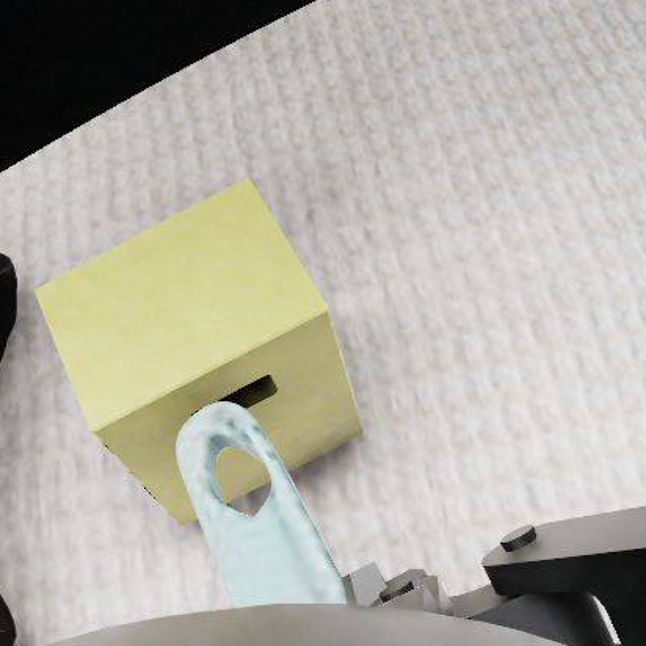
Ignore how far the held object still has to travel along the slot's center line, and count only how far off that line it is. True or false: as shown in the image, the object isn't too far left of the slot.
False
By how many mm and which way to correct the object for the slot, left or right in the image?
6 mm right
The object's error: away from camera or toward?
Toward the camera.
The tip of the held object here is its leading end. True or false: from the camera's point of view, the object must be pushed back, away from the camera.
True
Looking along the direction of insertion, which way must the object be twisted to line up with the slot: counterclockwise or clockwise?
clockwise
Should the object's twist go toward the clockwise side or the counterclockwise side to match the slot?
clockwise
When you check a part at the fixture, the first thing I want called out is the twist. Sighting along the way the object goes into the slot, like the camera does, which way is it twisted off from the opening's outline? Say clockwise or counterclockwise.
counterclockwise
